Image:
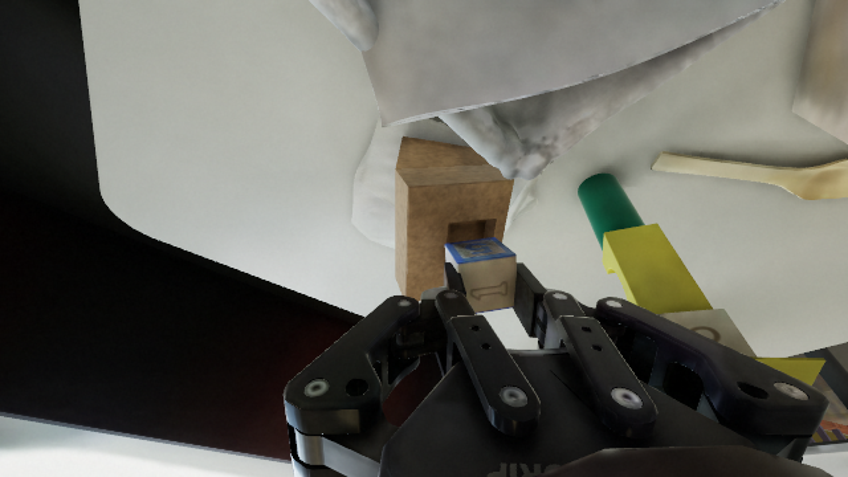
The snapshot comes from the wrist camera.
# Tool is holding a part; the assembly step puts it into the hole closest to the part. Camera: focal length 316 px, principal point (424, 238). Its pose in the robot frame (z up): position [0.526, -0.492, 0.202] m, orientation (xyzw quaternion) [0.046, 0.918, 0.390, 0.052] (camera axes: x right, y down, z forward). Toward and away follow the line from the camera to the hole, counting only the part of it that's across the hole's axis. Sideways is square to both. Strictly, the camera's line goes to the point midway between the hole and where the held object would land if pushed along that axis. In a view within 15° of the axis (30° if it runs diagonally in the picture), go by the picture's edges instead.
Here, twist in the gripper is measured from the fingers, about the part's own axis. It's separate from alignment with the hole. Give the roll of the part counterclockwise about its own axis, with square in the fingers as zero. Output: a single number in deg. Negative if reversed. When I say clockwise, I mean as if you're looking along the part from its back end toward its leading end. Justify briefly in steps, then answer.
Across its leading end, its midline runs from (446, 267) to (495, 260)
Square in the fingers, that would run from (446, 264) to (495, 262)
So it's rolled about 6° counterclockwise
Final answer: 6

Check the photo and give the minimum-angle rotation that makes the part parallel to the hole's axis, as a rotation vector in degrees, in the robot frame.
[-13, -6, -7]

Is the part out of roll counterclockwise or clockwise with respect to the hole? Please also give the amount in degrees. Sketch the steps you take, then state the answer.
Across its leading end, its midline runs from (446, 267) to (495, 260)
Matched to the hole, that would run from (446, 265) to (495, 262)
So it's rolled about 5° counterclockwise
Final answer: Counterclockwise, 5°

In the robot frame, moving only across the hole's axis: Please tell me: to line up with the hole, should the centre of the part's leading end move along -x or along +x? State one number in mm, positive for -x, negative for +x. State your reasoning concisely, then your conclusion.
Move right ≈ 7.1 mm, along [-0.81, -0.39, -0.44]
Move to the far side ≈ -2.0 mm, along [-0.44, 0.90, 0.02]
x: 7.1 × -0.81 + -2.0 × -0.44 = -4.9 mm
Final answer: 4.9

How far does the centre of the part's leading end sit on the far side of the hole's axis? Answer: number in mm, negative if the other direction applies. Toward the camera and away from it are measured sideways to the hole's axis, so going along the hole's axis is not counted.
2.0

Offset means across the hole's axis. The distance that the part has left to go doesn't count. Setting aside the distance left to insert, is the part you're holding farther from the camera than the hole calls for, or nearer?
Farther

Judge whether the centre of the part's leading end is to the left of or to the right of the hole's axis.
Left

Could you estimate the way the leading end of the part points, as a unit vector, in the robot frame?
[0.25, 0.46, -0.85]

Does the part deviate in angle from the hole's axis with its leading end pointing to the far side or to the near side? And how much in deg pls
Far side, 16°
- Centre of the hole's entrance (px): (470, 243)
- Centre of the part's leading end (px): (471, 263)
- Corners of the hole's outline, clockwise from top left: (448, 223), (496, 218), (489, 261), (444, 267)
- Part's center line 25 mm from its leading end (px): (485, 281)
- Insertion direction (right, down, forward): [-0.30, -0.49, 0.82]
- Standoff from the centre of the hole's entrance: 12.6 mm
